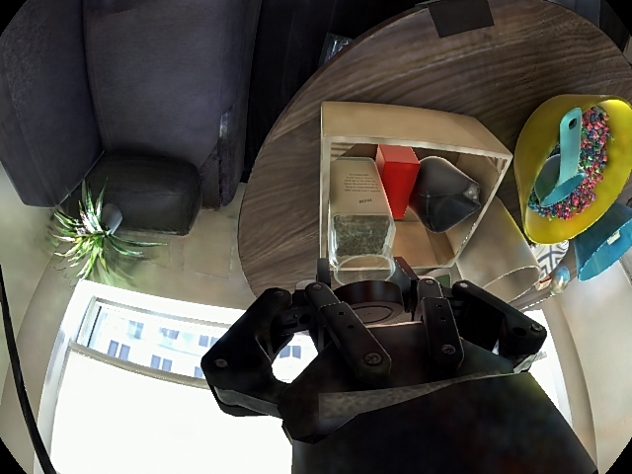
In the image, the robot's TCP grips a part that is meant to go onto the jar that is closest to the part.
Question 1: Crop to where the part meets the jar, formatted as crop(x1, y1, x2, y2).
crop(280, 200, 420, 340)
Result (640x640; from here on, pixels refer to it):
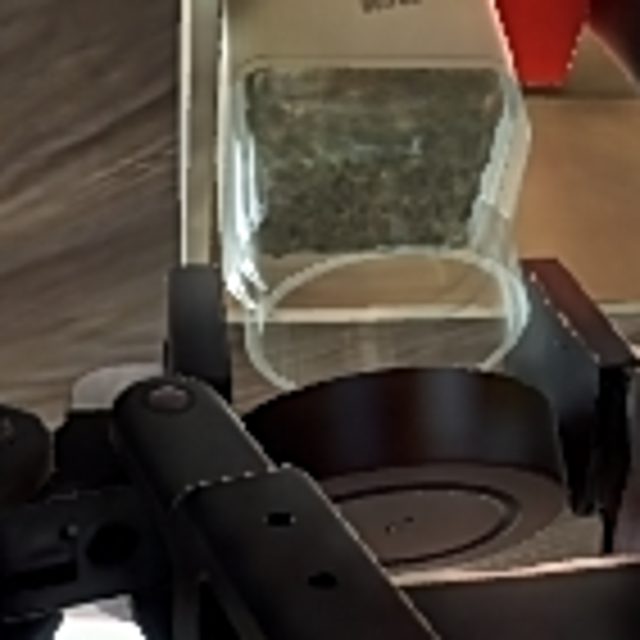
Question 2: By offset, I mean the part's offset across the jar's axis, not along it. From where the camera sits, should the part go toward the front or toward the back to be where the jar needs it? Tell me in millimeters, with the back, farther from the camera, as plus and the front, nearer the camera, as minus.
-5.5 mm
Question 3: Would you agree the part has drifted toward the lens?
No
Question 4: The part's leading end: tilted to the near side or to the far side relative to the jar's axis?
near side
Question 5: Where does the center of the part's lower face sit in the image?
(388, 441)
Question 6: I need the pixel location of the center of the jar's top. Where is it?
(388, 332)
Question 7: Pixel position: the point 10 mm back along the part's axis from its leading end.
(396, 512)
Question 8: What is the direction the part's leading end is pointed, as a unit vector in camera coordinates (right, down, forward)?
[-0.01, -0.80, 0.60]
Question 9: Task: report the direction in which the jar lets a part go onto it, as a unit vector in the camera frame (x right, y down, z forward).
[-0.01, -0.75, 0.66]
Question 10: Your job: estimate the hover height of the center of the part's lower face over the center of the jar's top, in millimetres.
13.5 mm
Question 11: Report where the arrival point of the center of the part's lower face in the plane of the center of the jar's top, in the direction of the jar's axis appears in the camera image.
(377, 355)
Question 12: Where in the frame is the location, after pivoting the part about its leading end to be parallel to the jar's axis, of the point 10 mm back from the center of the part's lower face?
(396, 509)
